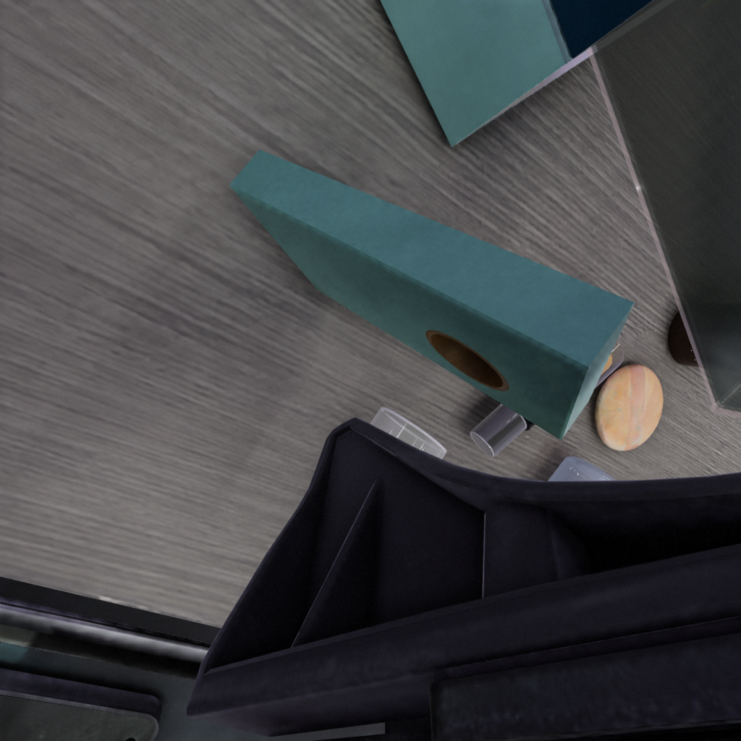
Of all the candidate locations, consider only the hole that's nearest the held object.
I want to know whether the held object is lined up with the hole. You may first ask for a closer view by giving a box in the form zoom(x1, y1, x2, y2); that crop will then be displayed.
zoom(350, 300, 530, 480)
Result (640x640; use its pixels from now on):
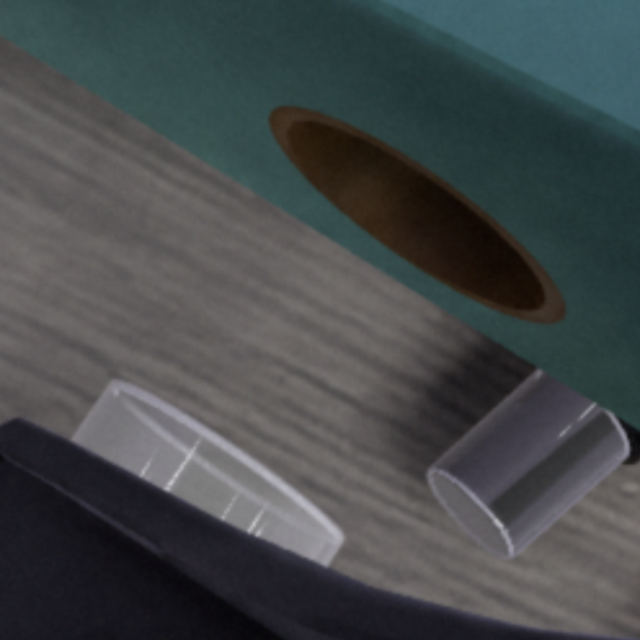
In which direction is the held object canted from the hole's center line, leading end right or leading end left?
Left
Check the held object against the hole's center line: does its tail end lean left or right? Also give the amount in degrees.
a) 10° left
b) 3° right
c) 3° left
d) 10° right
b
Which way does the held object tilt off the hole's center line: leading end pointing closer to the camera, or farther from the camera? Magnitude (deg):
Farther, 4°
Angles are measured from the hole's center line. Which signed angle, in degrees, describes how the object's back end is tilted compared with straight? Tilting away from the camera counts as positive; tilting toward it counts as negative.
-4°
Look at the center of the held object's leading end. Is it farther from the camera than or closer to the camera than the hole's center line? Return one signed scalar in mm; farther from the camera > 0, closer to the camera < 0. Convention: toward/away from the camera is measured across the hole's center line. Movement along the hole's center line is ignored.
2
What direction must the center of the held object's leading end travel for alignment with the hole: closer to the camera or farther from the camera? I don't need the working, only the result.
Closer
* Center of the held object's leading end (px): [226, 458]
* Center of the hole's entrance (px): [411, 217]
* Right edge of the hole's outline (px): [540, 308]
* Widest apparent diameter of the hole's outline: 313 px
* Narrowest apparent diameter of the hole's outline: 76 px
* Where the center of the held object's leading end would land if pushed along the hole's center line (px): [406, 218]
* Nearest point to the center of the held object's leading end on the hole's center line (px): [229, 459]
